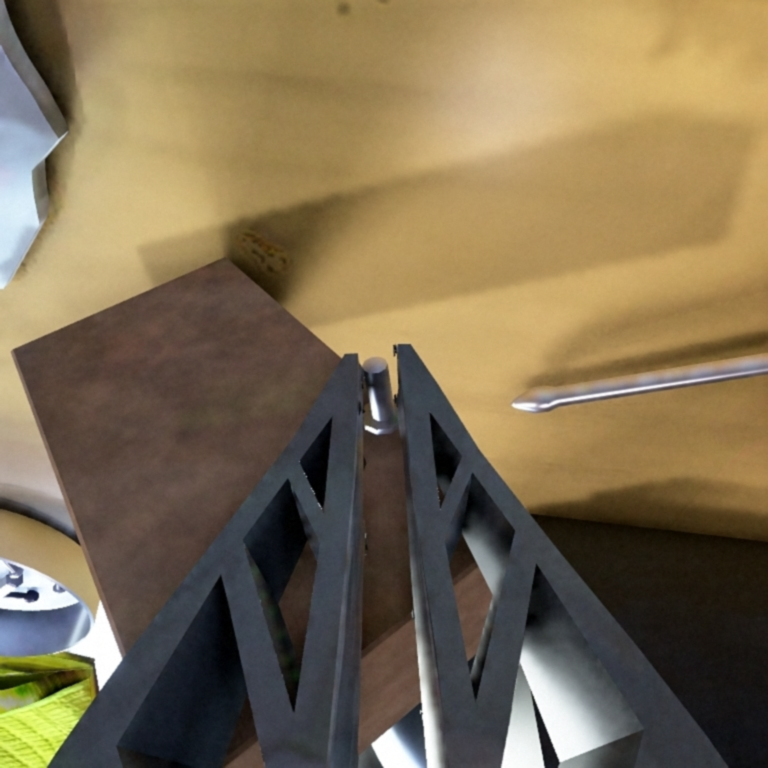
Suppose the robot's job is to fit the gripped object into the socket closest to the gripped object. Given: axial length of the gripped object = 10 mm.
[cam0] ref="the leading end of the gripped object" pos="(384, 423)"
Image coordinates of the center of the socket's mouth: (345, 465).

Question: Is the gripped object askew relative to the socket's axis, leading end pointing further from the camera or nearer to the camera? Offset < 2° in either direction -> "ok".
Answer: ok
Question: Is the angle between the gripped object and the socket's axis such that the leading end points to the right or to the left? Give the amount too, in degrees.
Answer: 0°
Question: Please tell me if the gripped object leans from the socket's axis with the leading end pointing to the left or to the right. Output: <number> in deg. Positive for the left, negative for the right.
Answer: 0
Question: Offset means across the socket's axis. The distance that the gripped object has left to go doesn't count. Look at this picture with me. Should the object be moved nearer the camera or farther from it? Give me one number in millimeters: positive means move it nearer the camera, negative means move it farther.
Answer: -8.4 mm
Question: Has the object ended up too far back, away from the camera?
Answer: No
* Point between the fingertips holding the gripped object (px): (382, 390)
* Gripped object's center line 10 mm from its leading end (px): (374, 360)
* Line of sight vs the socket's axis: 41°
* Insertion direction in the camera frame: [0.12, 0.73, 0.67]
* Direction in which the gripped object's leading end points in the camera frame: [0.11, 0.72, 0.68]
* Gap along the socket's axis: 15.6 mm
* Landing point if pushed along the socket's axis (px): (398, 500)
